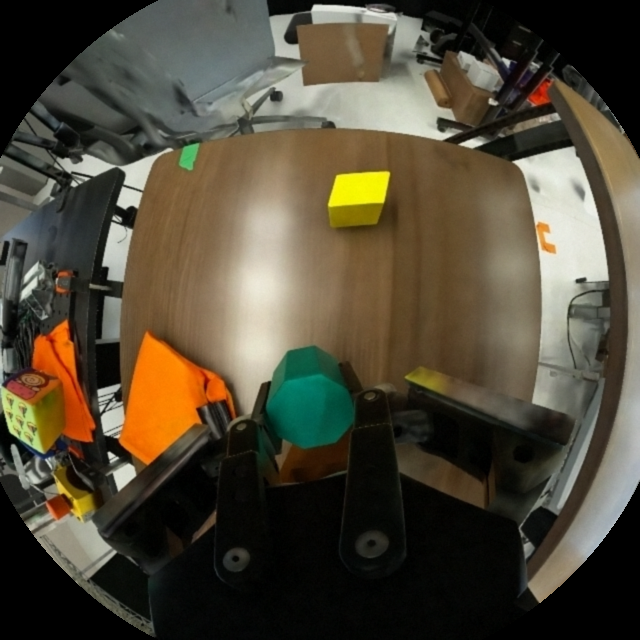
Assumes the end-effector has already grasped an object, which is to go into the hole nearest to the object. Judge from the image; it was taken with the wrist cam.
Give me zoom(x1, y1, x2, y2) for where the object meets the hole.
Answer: zoom(180, 310, 430, 560)
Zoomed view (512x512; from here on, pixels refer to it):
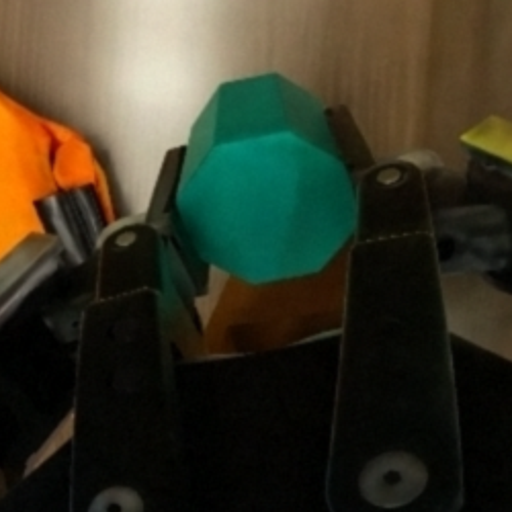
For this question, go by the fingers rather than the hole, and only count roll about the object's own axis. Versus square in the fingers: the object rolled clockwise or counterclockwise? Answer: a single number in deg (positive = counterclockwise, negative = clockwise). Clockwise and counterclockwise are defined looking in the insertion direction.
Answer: 1
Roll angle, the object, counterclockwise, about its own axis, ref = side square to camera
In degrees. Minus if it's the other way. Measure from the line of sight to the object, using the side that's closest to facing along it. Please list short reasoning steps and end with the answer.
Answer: Across its leading end, its midline runs from [245, 237] to [314, 224]
Square to the camera, that would run from [245, 238] to [314, 222]
So it's rolled about 4° clockwise
Answer: -4
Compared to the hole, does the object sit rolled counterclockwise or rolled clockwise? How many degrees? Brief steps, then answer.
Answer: Across its leading end, its midline runs from [245, 237] to [314, 224]
Matched to the hole, that would run from [245, 234] to [314, 226]
So it's rolled about 8° counterclockwise
Answer: 8° counterclockwise
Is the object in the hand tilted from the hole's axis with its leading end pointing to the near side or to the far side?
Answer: Far side
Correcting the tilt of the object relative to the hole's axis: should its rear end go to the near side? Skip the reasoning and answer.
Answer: No
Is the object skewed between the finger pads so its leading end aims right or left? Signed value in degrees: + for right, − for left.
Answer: -4
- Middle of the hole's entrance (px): [281, 356]
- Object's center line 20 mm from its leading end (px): [264, 167]
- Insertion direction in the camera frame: [0.24, 0.97, -0.04]
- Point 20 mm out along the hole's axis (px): [263, 301]
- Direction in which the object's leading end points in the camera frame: [0.19, 0.96, 0.22]
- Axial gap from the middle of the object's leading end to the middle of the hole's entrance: 39.4 mm
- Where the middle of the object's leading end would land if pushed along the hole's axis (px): [314, 347]
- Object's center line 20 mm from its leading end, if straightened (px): [260, 160]
